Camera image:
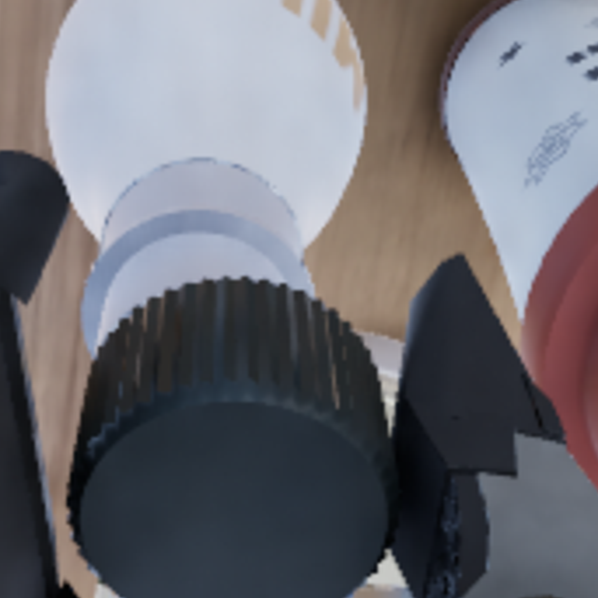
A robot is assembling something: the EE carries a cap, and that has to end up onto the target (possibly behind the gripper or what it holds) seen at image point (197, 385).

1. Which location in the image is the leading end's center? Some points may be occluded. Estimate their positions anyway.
(233, 403)
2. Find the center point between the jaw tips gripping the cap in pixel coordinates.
(234, 315)
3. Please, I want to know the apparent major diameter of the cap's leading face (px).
295
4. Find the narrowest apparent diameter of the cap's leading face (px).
240
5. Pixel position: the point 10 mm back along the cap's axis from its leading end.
(233, 462)
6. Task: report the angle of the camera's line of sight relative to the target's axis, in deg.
30
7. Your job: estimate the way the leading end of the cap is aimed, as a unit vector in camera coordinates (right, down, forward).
[0.00, -0.53, 0.85]
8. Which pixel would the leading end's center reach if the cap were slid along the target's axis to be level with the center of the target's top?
(232, 327)
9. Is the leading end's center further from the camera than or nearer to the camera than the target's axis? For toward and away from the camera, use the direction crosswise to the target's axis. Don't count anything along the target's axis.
nearer
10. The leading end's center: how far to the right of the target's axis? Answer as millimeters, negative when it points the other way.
4
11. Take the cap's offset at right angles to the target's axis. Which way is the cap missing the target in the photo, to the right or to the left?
It's missing it to the right.
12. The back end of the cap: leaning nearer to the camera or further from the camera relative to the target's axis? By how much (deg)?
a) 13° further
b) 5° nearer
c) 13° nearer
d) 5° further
d
